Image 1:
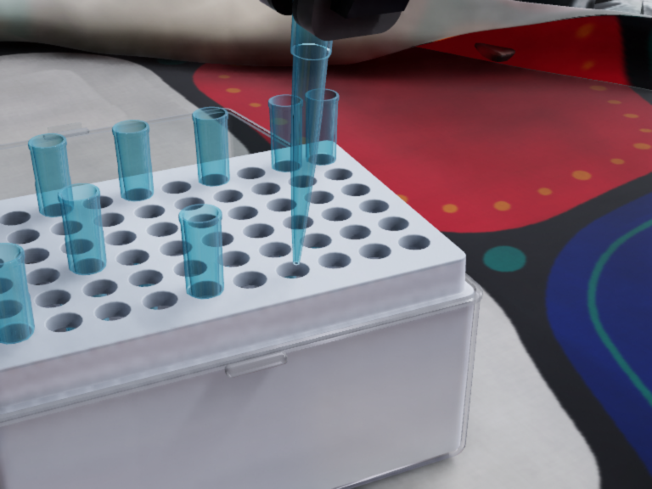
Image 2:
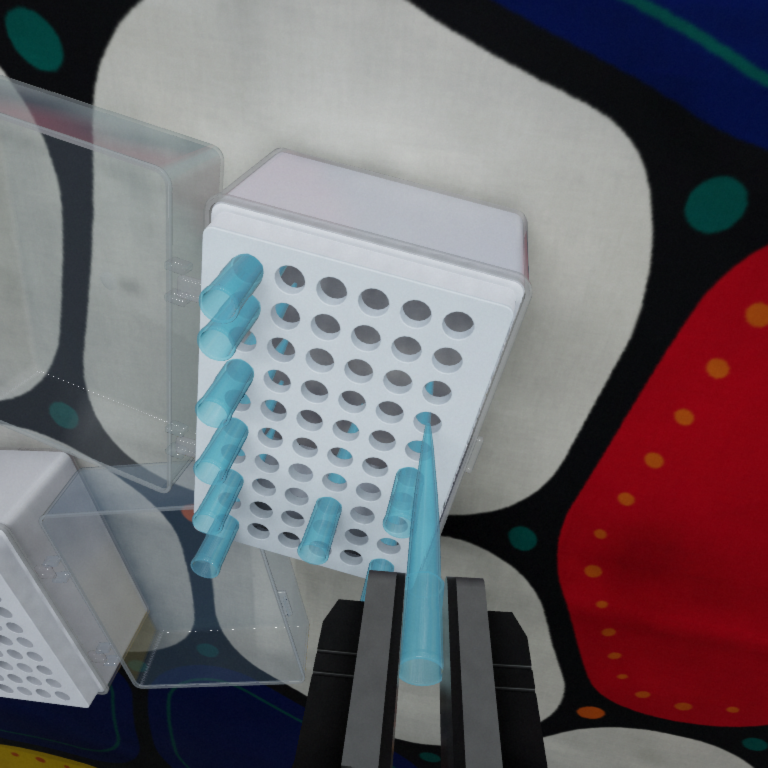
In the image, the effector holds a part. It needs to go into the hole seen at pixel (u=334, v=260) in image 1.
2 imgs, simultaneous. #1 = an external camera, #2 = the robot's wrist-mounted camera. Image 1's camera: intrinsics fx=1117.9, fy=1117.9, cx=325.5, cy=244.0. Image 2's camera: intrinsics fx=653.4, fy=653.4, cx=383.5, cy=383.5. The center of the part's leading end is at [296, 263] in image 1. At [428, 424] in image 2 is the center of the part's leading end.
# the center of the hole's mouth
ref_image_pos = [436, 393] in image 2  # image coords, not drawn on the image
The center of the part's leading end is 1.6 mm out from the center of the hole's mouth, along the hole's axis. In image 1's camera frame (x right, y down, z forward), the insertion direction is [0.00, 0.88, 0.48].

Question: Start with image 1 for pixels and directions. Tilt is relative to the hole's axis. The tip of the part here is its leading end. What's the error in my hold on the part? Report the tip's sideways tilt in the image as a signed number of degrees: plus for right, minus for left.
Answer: -4°

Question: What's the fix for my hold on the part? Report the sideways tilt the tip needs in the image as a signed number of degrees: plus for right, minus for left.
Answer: 4°

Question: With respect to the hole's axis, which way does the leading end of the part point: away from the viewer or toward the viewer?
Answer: Away

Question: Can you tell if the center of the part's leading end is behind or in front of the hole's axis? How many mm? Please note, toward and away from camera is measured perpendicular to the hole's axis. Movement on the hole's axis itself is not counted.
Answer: 4.1 mm in front

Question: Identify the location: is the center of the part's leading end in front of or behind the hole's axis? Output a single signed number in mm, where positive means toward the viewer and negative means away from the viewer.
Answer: 4.1

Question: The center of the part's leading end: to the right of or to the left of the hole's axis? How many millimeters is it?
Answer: 8.7 mm left

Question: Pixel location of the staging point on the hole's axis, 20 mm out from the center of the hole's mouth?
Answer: [334, 182]

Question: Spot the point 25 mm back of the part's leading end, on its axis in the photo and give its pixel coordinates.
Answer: [302, 167]

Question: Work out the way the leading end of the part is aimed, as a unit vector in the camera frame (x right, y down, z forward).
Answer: [-0.07, 0.83, 0.55]

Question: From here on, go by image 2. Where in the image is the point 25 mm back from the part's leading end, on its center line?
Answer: [426, 490]

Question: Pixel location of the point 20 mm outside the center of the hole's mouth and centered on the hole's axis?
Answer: [426, 442]

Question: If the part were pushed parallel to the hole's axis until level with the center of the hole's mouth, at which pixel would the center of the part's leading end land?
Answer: [428, 421]

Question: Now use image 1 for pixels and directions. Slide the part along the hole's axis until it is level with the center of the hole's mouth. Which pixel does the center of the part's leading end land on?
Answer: [296, 269]

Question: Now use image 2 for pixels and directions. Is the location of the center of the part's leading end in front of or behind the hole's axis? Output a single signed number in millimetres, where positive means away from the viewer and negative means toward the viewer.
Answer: 9.6

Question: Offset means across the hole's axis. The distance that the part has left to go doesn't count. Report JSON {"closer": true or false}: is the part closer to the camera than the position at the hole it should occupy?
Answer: {"closer": false}

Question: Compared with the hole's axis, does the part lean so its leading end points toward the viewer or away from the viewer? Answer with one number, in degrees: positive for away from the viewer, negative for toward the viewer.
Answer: 1
